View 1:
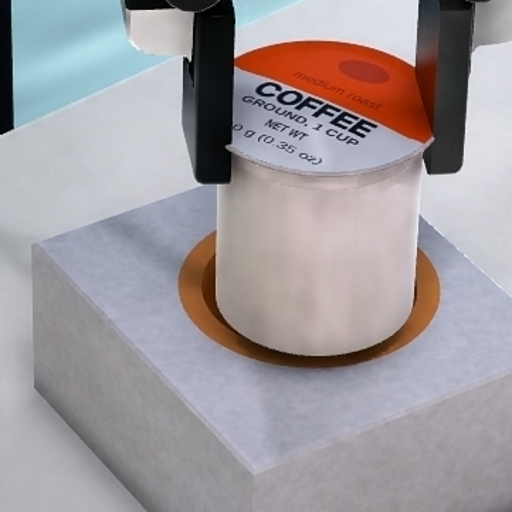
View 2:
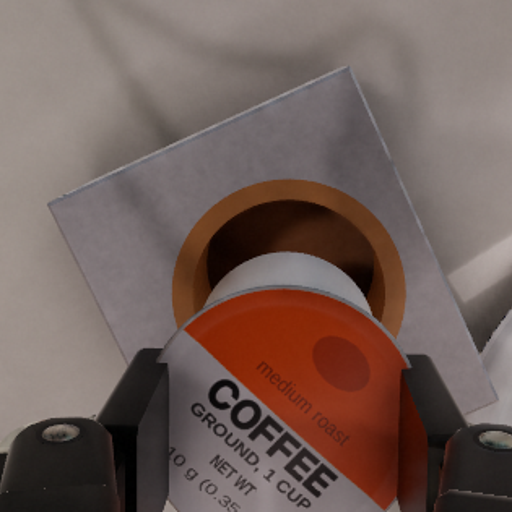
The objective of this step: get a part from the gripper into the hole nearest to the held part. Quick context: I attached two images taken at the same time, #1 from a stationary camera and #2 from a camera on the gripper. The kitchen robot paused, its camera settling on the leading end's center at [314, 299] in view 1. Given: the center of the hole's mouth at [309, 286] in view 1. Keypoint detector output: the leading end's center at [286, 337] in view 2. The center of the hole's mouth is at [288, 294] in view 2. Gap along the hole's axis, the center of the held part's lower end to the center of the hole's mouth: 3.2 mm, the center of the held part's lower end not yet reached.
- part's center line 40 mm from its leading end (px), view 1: [321, 127]
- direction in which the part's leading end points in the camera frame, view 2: [-0.01, -0.09, 1.00]

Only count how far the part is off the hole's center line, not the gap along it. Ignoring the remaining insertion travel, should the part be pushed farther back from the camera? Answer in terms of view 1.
Yes.

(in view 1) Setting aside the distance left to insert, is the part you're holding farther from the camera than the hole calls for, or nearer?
Nearer
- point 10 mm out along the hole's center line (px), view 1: [311, 245]
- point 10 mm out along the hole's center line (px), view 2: [288, 308]
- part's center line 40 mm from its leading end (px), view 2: [283, 410]
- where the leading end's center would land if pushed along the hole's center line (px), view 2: [287, 332]

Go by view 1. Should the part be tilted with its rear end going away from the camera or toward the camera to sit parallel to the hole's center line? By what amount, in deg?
toward, 1.0°
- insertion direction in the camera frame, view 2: [-0.01, -0.11, 0.99]
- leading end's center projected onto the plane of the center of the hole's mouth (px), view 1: [313, 312]

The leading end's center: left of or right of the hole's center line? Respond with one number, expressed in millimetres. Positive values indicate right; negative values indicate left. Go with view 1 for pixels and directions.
1

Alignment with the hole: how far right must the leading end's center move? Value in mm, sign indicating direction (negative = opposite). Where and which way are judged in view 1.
-1

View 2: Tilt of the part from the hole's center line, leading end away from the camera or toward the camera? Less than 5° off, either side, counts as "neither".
neither

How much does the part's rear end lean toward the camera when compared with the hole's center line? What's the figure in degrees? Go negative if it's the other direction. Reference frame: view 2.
1.0

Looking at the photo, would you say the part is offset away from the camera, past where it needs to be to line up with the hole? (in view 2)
Yes

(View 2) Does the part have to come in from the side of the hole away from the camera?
Yes
